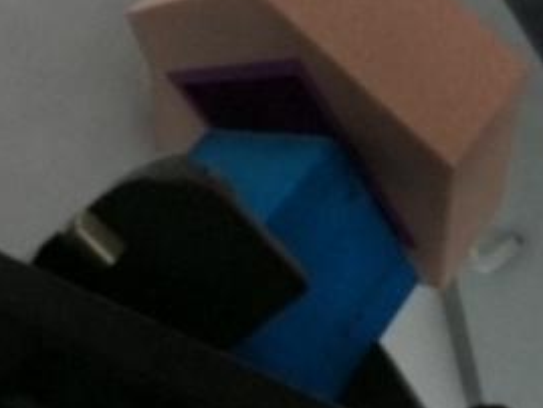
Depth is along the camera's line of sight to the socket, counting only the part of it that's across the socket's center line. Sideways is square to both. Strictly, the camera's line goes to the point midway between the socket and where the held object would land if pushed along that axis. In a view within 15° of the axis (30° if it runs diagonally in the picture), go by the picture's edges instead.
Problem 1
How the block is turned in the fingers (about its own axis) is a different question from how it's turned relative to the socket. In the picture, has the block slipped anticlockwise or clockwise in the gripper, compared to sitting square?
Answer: clockwise
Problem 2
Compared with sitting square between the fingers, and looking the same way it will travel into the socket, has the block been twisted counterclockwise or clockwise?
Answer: clockwise
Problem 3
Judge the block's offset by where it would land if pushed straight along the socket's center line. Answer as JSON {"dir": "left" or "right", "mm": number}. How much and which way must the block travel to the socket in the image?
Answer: {"dir": "left", "mm": 12.1}
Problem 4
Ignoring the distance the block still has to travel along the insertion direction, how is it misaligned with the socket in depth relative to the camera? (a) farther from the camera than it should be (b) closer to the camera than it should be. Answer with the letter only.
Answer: a
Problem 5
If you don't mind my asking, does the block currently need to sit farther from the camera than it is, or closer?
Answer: closer
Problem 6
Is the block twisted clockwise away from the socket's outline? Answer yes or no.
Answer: Yes
